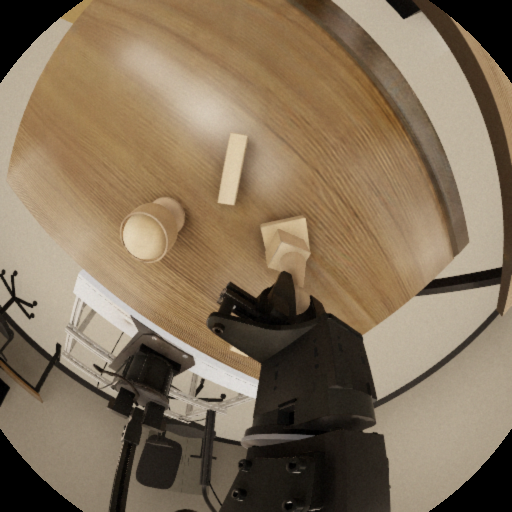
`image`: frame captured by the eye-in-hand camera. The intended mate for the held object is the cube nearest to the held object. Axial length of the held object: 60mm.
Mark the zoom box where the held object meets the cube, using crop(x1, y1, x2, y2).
crop(230, 220, 360, 350)
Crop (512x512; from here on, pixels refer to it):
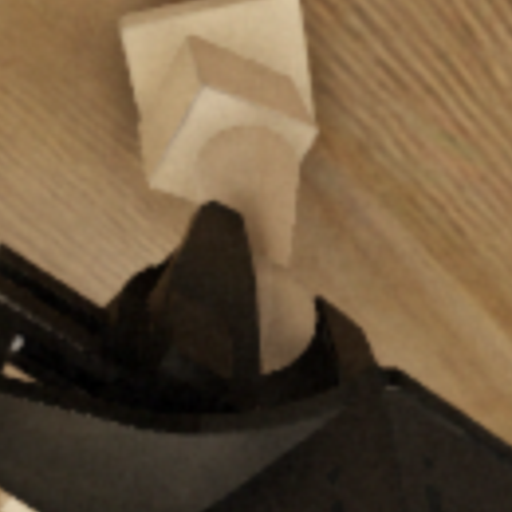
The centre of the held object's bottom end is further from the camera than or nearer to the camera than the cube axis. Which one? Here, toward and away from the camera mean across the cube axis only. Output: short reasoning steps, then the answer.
Leading end at (246, 170), cube at (233, 159)
Gap along the axis ≈ 1.7 mm
Pushed straight on, it lands at (244, 166)
Its miss has a component of 10.3 px further from the camera
Scale that way ≈ 3.68 px/mm
Offset = 10.3 / 3.68 = 2.8 mm
Final answer: further
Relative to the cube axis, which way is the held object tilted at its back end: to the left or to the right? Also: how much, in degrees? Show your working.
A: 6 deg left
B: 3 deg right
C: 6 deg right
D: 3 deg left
Leading end at (246, 170)
50 mm back along its center line: (259, 316)
If it were straight, that would be at (289, 312)
The difference has a component of 30.1 px to the left
At about 5.53 px/mm, that's 30.1 / 5.53 = 5.4 mm
Its back end leans asin(5.4 / 50) = 6° that way, so its leading end points to the right
Final answer: A
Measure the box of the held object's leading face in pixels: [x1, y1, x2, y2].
[193, 124, 298, 213]
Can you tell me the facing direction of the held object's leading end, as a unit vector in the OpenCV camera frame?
[0.09, -0.50, 0.86]
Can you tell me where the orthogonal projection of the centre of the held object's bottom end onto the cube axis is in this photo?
(234, 163)
